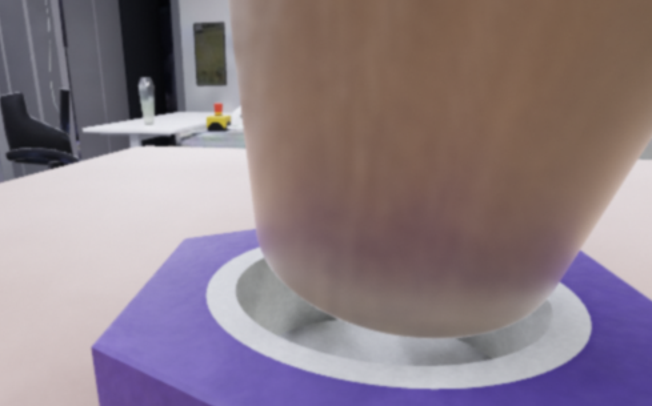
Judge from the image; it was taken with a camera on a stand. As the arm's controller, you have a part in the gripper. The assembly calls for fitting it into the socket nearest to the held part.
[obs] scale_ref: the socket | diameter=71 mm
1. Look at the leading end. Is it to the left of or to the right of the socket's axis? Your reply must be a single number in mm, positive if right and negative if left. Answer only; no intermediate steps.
2.8
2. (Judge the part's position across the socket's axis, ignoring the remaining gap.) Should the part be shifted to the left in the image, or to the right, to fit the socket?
It should be shifted to the left.
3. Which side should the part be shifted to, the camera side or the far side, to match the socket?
The camera side, 1.3 mm.
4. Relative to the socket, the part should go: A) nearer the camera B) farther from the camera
A
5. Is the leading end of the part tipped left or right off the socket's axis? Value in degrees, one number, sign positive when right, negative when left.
-5
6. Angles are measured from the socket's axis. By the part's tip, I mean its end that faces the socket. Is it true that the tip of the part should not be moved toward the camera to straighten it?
No
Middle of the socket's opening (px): [384, 285]
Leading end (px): [400, 231]
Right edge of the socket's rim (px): [548, 299]
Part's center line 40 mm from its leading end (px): [435, 57]
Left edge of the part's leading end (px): [261, 213]
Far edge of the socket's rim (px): [388, 240]
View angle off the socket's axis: 67 degrees
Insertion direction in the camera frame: [0.01, 0.94, 0.33]
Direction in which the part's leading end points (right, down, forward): [0.02, 0.76, 0.65]
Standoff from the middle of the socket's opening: 13.4 mm
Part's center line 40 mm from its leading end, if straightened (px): [414, 45]
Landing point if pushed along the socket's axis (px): [396, 284]
